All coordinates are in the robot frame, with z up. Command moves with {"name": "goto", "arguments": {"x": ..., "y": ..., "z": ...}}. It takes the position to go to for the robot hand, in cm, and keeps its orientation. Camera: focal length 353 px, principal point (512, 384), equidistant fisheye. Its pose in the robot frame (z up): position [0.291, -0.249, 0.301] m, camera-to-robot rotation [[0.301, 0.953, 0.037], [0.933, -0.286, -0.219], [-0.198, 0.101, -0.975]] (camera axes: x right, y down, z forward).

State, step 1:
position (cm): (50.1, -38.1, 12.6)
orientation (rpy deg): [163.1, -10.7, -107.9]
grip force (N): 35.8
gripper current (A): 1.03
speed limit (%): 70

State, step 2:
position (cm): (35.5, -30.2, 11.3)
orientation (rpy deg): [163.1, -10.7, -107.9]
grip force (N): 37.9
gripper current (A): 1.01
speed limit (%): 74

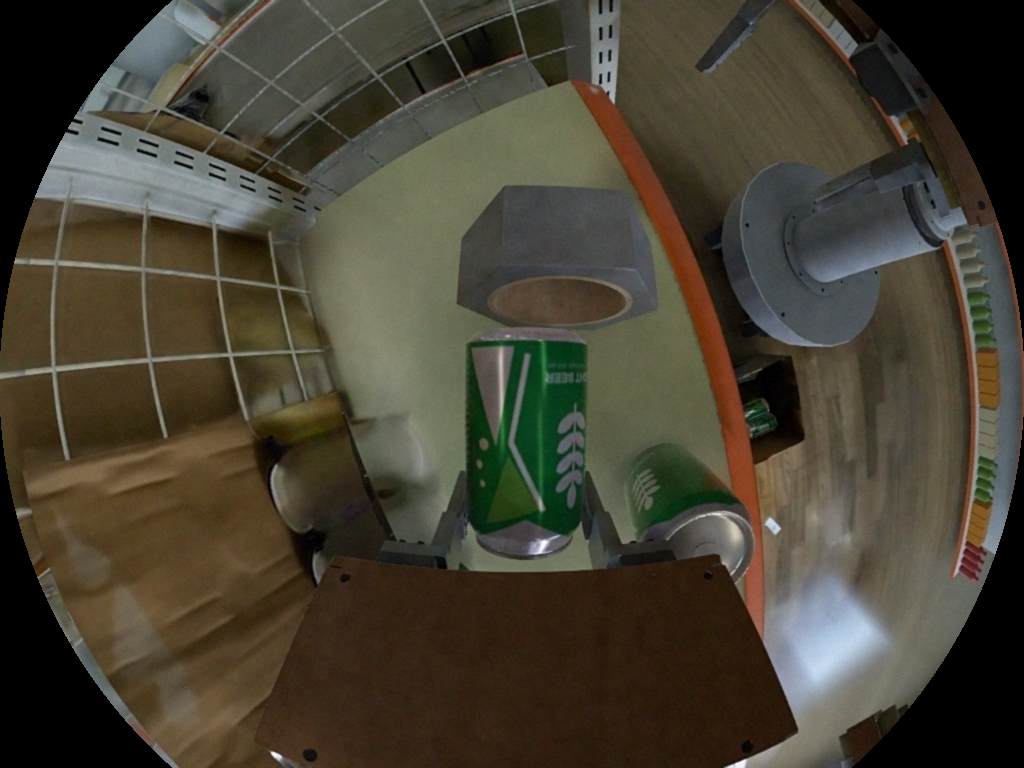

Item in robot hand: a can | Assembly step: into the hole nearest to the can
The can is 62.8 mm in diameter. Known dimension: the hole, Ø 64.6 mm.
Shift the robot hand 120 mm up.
{"name": "goto", "arguments": {"x": 35.5, "y": -30.2, "z": 23.3}}
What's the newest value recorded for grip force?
37.9 N
